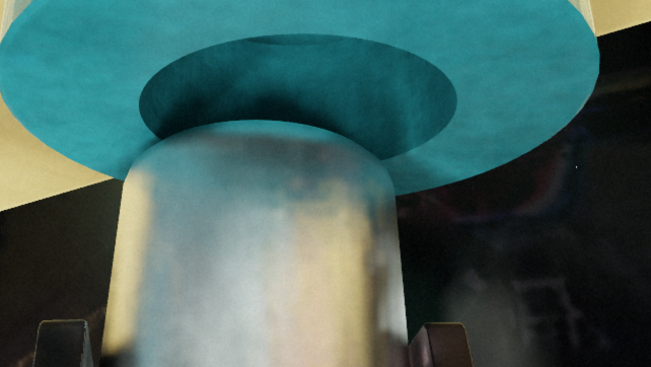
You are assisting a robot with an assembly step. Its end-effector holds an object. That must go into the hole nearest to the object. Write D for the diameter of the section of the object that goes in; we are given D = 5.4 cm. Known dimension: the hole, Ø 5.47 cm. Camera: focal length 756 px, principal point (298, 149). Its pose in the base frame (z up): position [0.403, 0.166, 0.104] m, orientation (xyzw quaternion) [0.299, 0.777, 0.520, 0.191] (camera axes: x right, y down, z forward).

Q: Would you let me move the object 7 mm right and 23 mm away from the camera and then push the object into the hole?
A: No. That move goes the wrong way. Tilt the object's rear end 5° away from the camera, pivoting on its leading end. Shift the object 7 mm right and 23 mm towards the camera. Then guide it straight in.
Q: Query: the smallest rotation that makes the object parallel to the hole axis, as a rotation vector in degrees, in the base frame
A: [-4, 3, 0]
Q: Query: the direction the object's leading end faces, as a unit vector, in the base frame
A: [0.05, 0.07, -1.00]
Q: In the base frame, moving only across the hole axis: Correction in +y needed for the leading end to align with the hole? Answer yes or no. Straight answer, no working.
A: no
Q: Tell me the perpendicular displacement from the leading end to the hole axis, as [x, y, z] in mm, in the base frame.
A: [-20.9, -12.0, 0.0]
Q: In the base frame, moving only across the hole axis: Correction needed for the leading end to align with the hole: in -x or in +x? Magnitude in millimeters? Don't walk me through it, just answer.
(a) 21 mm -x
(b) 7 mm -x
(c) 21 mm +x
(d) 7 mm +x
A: a
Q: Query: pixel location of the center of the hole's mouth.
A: (298, 116)
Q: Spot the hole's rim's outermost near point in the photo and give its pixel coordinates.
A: (302, 33)
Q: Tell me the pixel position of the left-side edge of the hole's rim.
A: (140, 116)
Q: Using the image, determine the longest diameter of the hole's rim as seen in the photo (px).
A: 318 px
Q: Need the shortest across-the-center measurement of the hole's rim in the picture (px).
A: 137 px
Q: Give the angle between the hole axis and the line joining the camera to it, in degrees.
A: 65°
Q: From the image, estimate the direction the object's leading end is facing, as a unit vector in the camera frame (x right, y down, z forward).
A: [0.00, -0.89, 0.46]
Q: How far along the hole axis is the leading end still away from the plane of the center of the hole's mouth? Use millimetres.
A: 2 mm
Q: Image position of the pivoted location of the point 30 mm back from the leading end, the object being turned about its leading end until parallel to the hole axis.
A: (259, 325)
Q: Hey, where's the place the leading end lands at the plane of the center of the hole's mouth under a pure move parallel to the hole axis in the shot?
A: (260, 164)
